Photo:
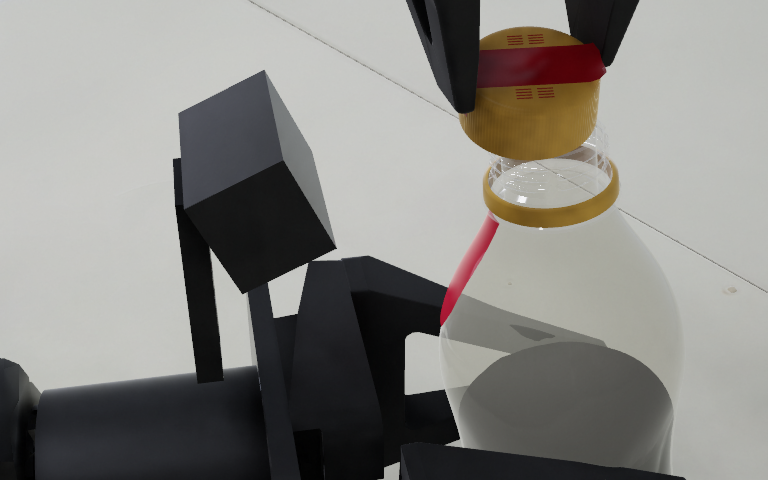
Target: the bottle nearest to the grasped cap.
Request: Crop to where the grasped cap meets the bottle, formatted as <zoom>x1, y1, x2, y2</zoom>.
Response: <zoom>420, 0, 700, 280</zoom>
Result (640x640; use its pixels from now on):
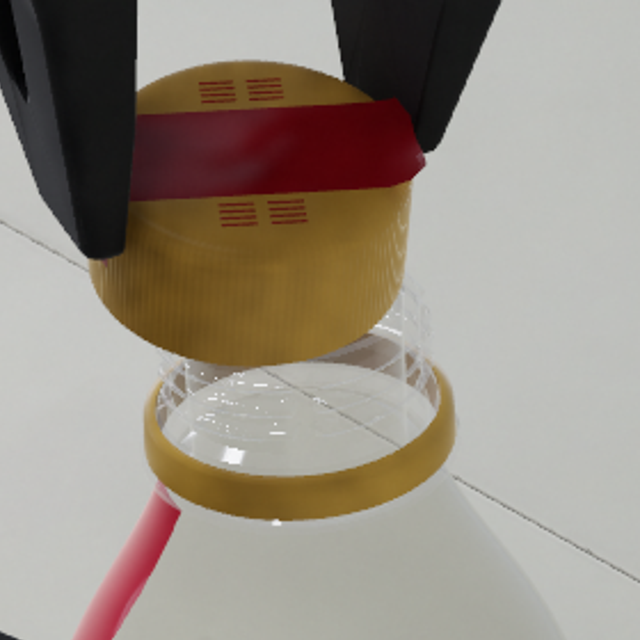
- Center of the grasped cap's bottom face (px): [245, 258]
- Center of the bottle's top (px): [290, 297]
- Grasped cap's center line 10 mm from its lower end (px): [250, 175]
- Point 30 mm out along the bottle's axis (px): [271, 11]
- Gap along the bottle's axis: 8.1 mm
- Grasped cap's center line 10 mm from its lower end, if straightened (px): [237, 162]
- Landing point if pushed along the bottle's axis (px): [251, 331]

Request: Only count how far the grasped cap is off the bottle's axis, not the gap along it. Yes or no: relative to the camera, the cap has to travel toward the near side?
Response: No

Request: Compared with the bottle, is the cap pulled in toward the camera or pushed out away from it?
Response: Pulled in

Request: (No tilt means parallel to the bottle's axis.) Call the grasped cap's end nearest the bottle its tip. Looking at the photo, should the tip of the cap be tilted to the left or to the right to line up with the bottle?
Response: To the right.

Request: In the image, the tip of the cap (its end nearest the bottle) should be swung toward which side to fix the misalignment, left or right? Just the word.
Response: right

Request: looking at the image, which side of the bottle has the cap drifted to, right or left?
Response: left

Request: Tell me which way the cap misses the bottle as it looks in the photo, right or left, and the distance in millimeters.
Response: Left, 4.0 millimeters

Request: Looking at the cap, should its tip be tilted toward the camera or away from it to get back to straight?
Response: toward

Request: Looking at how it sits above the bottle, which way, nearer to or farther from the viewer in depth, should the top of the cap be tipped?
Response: Away from the viewer
